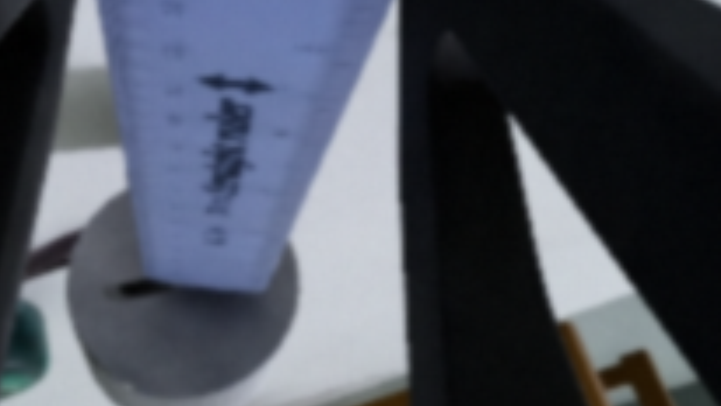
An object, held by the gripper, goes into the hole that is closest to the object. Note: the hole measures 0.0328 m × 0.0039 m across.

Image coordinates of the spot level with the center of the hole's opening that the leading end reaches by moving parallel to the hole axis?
(205, 285)
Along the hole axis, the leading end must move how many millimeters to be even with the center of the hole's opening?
Can't tell exactly at this size: probably 0 to 5 mm. A closer look would help.
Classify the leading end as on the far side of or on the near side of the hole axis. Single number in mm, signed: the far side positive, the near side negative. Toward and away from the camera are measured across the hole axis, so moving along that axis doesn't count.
-1.6
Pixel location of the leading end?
(205, 284)
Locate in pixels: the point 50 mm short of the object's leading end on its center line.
(211, 231)
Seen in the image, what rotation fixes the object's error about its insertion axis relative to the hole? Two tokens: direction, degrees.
anticlockwise 20
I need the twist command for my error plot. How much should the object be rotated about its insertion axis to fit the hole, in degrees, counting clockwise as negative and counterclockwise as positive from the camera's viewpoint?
20°
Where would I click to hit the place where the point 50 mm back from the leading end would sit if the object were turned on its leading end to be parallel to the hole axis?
(212, 207)
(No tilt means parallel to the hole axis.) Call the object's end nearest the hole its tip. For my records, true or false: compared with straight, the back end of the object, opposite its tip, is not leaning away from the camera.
True
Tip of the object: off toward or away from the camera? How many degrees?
Away, 6°
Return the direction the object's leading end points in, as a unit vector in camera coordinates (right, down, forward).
[-0.07, 0.41, 0.91]
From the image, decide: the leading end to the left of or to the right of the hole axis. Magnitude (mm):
right, 5.5 mm
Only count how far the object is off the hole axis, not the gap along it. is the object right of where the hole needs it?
yes
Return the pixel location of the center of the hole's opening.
(184, 278)
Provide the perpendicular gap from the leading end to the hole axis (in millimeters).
5.7 mm
